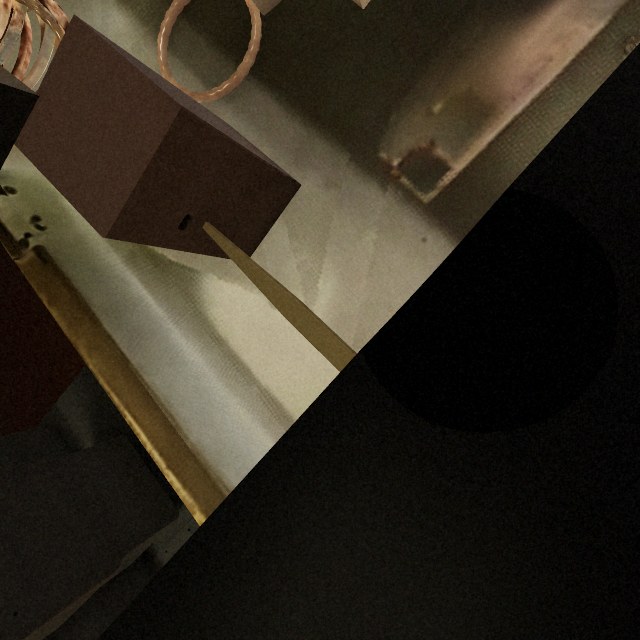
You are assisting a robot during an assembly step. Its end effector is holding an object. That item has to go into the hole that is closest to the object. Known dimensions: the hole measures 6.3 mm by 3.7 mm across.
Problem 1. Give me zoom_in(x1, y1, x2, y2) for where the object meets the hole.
zoom_in(140, 160, 270, 290)
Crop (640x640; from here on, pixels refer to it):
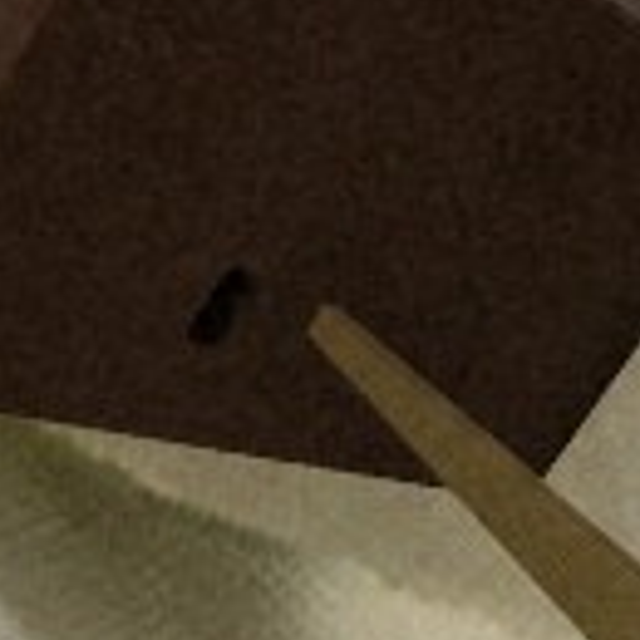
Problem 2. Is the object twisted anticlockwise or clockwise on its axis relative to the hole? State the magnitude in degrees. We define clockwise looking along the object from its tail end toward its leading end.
anticlockwise, 1.5°
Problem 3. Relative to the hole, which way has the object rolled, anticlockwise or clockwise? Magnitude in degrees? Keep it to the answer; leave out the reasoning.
anticlockwise, 1.5°
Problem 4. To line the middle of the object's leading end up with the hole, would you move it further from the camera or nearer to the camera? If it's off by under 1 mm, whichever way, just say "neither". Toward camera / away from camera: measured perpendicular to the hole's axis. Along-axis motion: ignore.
further
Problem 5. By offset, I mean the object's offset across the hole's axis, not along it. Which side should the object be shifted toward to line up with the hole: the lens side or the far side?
the far side
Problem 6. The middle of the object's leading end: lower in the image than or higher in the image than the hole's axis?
higher
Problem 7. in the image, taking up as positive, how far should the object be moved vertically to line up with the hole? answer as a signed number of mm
-4 mm
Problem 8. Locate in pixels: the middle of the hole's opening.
(223, 307)
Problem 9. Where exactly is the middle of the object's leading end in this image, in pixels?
(323, 320)
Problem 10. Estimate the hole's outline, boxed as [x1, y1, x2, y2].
[187, 268, 259, 345]
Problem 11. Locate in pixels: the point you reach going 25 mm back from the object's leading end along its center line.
(572, 560)
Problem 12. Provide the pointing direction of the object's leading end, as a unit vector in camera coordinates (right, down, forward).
[-0.71, -0.67, 0.23]
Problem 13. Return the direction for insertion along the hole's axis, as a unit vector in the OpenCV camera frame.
[-0.71, -0.66, 0.24]
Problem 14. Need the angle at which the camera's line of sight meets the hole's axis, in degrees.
54.2°
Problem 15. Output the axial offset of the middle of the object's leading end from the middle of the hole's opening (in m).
0.008 m
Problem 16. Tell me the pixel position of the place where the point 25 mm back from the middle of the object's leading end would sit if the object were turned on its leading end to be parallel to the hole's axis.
(573, 556)
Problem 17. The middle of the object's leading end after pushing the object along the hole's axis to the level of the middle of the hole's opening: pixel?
(244, 245)
